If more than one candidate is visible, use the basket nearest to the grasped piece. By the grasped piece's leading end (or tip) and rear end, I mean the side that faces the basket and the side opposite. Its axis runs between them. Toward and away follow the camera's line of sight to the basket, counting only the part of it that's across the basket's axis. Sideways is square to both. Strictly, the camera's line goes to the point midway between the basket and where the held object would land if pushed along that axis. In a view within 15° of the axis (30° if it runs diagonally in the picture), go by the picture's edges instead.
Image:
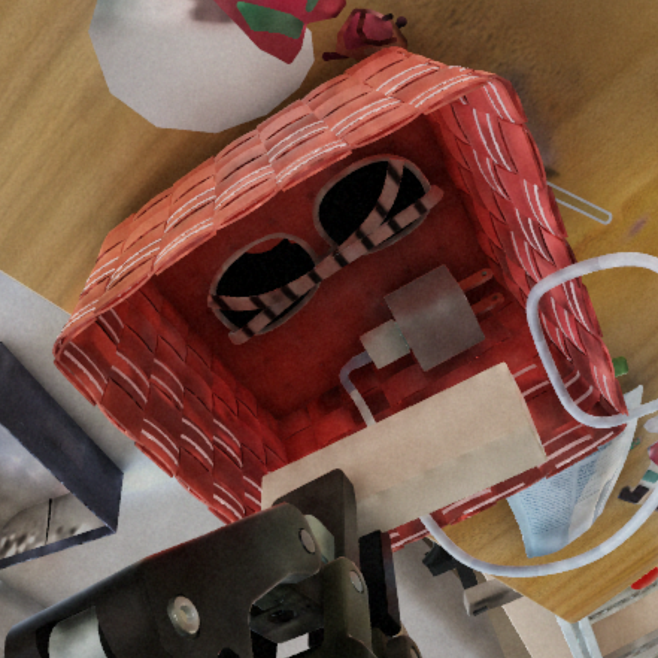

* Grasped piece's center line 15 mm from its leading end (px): (396, 477)
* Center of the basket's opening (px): (376, 377)
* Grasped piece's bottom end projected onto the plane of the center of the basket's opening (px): (376, 402)
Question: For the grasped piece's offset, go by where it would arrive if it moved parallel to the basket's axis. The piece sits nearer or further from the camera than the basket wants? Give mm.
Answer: Further, 9 mm.
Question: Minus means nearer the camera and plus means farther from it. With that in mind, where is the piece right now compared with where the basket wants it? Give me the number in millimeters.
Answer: +9 mm
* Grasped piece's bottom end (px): (389, 438)
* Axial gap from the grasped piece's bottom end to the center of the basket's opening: 16 mm
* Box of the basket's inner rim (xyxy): [54, 70, 614, 578]
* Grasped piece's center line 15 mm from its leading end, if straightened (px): (404, 475)
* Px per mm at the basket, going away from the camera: 2.8
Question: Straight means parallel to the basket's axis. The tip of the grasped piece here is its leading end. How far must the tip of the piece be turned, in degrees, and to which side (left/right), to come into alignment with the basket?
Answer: 8 degrees, left
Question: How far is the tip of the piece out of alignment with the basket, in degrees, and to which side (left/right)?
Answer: 8 degrees, right
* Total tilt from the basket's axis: 8 degrees
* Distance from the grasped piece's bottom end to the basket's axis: 9 mm
